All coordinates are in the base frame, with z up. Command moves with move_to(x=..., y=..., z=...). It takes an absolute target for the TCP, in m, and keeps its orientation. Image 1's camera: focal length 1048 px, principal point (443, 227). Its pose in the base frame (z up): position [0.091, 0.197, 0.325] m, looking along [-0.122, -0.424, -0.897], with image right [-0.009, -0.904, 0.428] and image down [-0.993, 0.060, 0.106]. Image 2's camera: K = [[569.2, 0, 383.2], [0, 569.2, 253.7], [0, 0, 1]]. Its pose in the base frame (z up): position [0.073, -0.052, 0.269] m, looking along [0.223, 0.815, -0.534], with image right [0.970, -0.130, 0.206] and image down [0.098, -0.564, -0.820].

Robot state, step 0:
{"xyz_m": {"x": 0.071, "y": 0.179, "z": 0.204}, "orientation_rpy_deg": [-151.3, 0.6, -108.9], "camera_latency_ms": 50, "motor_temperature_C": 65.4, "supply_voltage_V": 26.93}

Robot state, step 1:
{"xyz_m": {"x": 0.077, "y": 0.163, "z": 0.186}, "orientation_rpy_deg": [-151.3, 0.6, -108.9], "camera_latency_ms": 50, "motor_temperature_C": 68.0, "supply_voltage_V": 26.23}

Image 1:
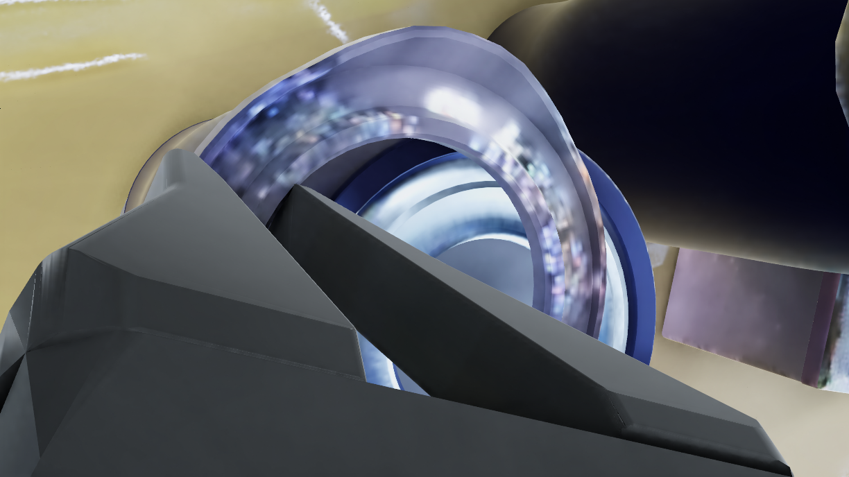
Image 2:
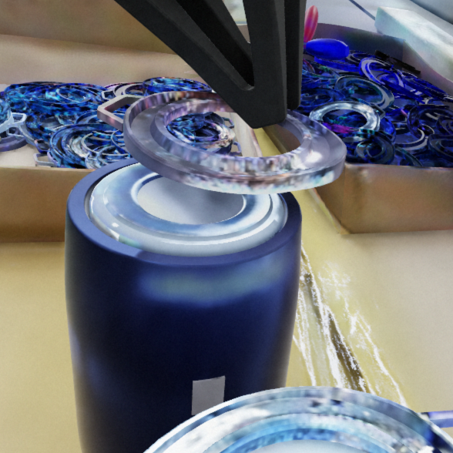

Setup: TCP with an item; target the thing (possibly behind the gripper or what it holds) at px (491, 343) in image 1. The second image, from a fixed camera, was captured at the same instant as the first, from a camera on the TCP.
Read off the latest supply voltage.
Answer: 26.23 V
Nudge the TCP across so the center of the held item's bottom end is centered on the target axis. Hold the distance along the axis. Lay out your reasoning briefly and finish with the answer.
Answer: Now at {"x": 0.077, "y": 0.163, "z": 0.186}
Move by {"x": -0.010, "y": -0.022, "z": 0.000}
x: 0.077 - 0.010 = 0.067
y: 0.163 - 0.022 = 0.141
z: 0.186 + 0.000 = 0.186
Answer: move_to(x=0.067, y=0.141, z=0.186)
